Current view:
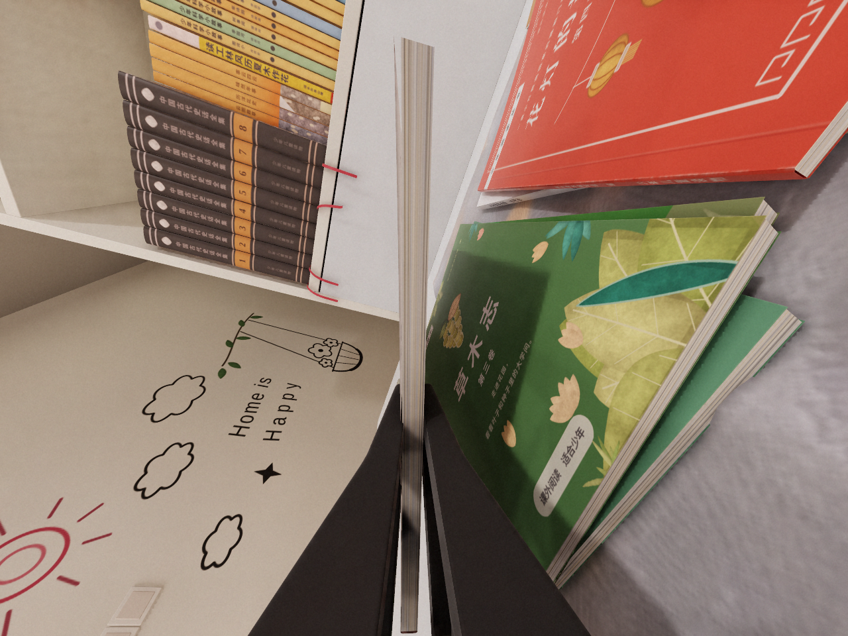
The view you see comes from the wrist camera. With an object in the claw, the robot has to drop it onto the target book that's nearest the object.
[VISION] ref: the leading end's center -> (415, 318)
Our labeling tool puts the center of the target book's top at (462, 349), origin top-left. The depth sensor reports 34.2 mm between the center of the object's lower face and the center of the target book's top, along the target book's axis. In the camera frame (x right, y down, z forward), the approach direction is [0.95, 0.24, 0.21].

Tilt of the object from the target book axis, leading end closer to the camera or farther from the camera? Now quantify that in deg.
closer, 10°
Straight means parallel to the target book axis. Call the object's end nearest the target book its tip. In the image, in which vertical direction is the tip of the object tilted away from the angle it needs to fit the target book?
Up
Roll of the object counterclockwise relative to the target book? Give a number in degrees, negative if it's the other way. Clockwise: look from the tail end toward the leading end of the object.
5
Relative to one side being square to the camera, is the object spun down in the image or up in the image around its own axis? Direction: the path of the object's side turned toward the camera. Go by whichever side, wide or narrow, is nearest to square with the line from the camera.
down
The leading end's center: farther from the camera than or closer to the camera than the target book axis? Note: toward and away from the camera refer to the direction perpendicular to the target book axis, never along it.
farther
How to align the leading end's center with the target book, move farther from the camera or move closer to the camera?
closer
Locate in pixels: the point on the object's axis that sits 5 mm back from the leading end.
(408, 318)
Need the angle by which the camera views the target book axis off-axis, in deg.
69°
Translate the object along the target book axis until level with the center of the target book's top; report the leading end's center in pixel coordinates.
(461, 329)
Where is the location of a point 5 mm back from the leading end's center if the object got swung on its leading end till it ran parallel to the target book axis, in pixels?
(408, 316)
